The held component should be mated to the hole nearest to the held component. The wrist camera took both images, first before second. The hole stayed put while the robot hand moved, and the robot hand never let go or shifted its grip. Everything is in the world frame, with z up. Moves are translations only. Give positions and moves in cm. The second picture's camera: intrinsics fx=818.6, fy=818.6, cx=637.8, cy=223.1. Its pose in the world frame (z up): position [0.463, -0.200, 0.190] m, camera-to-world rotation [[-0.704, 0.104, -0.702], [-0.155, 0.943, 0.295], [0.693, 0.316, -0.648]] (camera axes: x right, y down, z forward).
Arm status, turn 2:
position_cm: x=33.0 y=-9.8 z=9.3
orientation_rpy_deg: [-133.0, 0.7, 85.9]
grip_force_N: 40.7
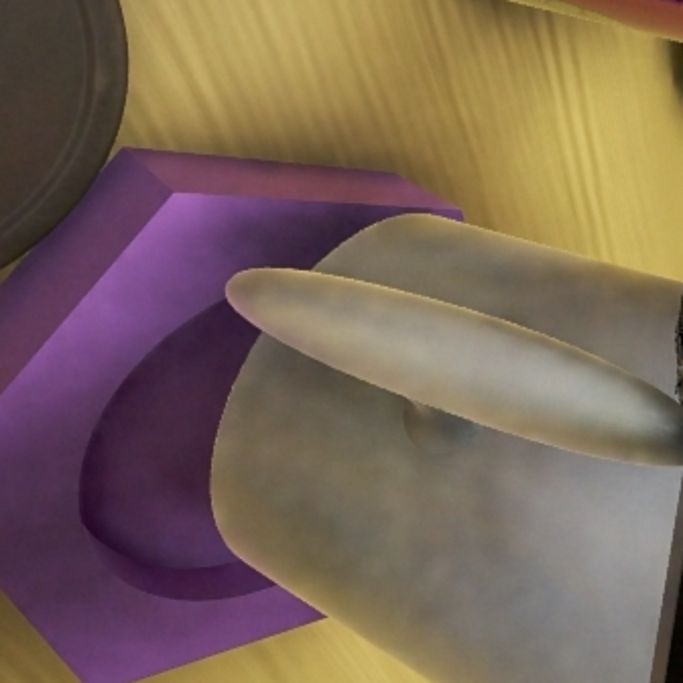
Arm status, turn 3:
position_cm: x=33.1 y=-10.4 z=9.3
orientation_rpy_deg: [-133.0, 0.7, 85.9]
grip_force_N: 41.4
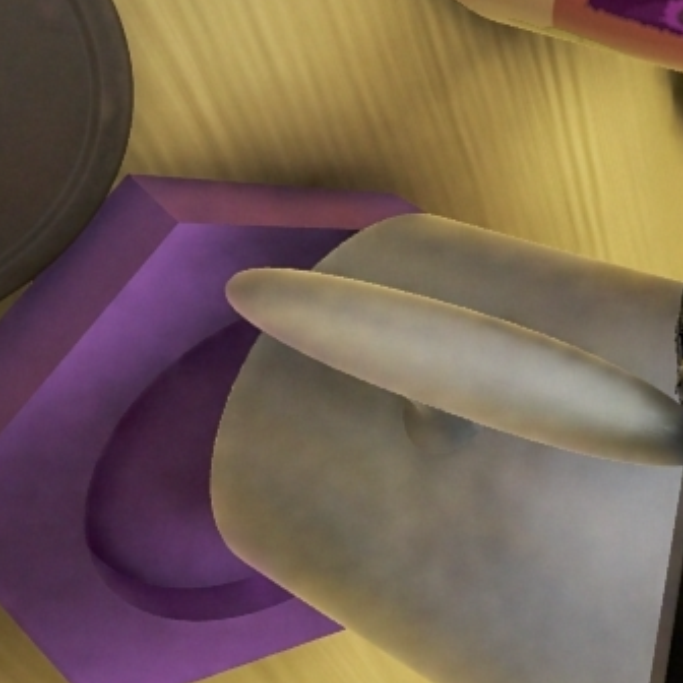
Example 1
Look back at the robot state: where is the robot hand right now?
x=33.1 y=-10.4 z=9.3

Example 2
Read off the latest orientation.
[-133.0, 0.7, 85.9]
